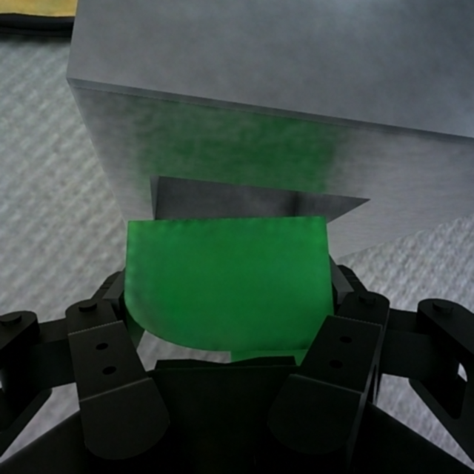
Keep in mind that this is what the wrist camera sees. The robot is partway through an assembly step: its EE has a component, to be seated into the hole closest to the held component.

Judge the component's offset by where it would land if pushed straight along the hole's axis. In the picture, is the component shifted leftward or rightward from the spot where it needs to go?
It's shifted leftward.

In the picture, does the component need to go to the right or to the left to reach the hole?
It needs to go to the right.

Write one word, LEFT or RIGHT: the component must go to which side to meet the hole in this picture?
RIGHT

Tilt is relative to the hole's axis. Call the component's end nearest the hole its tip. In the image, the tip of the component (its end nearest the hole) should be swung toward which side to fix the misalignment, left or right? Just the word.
right

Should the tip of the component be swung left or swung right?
It should be swung right.

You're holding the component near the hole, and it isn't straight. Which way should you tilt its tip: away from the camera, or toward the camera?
toward

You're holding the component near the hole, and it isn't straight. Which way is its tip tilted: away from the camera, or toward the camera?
away

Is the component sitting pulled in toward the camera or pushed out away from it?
Pushed out away from the camera, 17 mm.
